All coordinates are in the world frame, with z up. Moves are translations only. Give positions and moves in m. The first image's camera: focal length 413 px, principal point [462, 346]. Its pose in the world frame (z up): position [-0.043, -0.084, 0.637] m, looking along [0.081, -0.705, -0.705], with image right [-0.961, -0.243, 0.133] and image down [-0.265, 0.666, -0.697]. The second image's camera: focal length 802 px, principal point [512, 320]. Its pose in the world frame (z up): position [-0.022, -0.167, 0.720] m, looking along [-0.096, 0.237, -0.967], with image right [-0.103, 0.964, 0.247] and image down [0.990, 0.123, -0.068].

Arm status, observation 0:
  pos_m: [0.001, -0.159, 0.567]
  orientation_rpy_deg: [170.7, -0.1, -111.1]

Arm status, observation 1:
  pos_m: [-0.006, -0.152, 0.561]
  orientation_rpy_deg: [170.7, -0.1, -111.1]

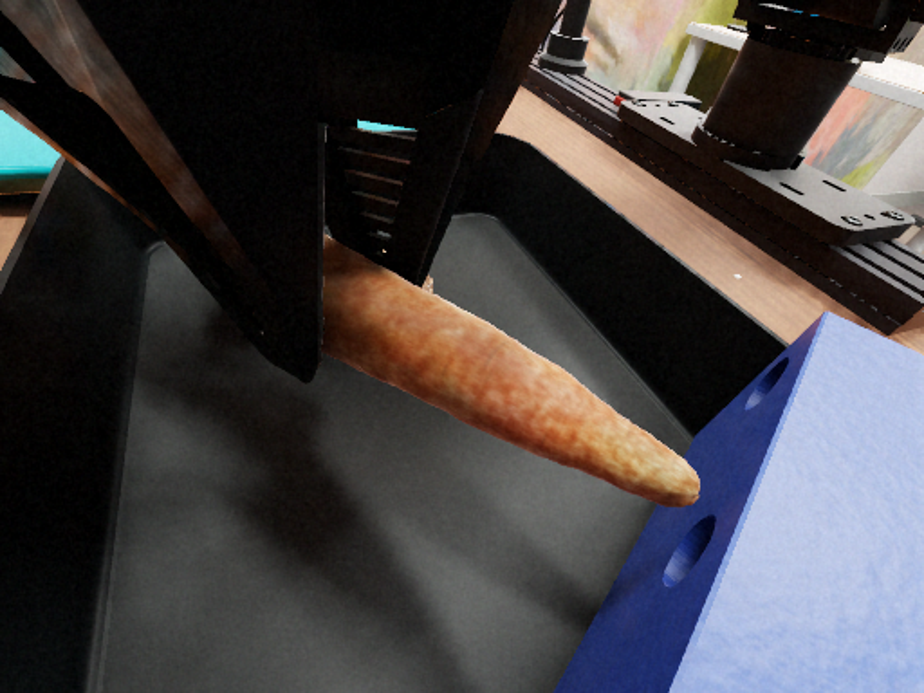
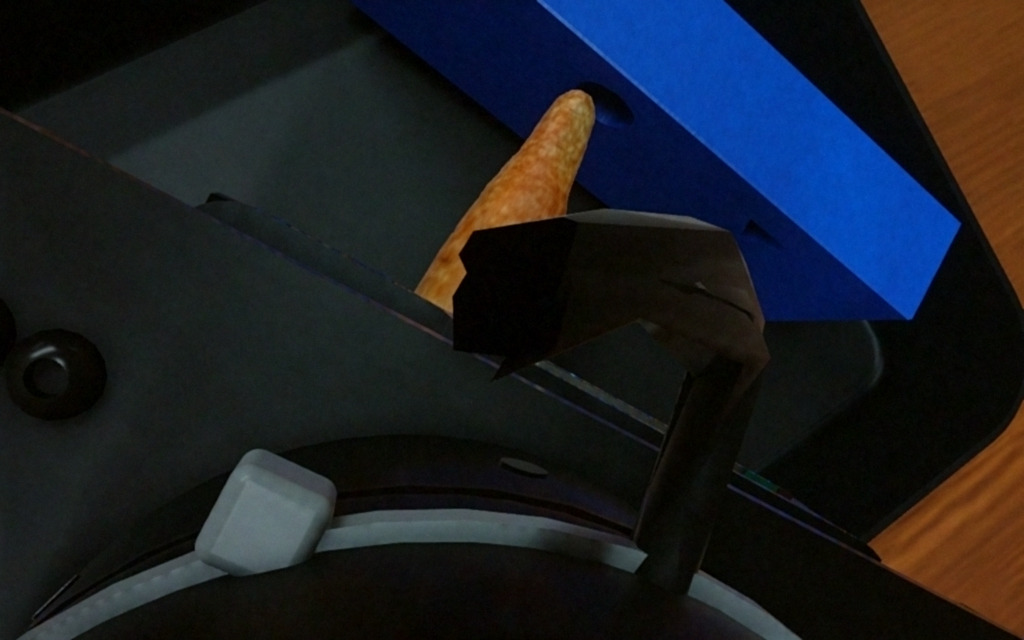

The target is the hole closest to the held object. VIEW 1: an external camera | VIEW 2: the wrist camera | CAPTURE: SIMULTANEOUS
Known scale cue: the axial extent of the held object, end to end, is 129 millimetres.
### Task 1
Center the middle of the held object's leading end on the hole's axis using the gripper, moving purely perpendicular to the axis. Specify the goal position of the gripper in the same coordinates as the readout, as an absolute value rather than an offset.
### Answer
[-0.004, -0.147, 0.555]
